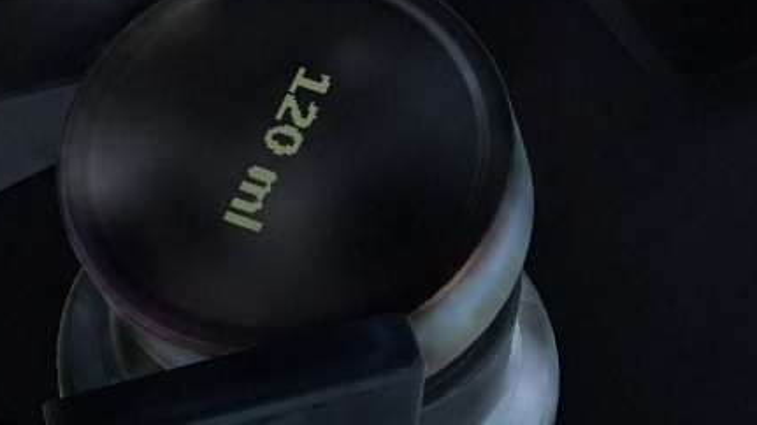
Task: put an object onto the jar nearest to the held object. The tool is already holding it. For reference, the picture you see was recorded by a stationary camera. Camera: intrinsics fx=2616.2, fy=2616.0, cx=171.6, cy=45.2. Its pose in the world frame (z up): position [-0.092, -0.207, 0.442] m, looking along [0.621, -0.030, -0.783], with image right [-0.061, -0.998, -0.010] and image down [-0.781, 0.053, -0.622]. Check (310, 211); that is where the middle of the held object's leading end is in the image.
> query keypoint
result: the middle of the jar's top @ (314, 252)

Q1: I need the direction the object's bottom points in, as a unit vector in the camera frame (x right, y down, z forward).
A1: [0.25, 0.46, 0.85]
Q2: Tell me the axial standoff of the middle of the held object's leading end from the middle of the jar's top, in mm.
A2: 8.8 mm
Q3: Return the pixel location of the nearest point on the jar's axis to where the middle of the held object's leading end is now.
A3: (317, 208)
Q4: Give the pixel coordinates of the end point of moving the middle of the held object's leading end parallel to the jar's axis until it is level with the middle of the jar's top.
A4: (308, 255)
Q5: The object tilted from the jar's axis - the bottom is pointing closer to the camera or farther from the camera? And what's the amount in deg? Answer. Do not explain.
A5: Farther, 11.3°
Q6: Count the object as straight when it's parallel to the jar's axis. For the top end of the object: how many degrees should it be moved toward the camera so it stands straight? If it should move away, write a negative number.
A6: -11.3°
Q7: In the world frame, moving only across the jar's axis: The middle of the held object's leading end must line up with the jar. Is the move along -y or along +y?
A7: -y
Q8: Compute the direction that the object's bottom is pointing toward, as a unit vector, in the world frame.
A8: [0.16, -0.25, -0.95]
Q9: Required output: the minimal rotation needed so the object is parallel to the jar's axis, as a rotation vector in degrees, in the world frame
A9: [15, 9, 0]
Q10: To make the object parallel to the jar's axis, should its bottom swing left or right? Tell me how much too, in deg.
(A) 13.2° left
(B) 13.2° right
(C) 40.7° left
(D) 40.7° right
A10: A
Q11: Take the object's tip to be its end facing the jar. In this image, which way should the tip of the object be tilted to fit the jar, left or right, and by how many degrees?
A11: Left, 13.2 degrees
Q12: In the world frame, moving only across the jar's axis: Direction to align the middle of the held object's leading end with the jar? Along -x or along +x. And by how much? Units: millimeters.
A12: +x, 0.3 mm
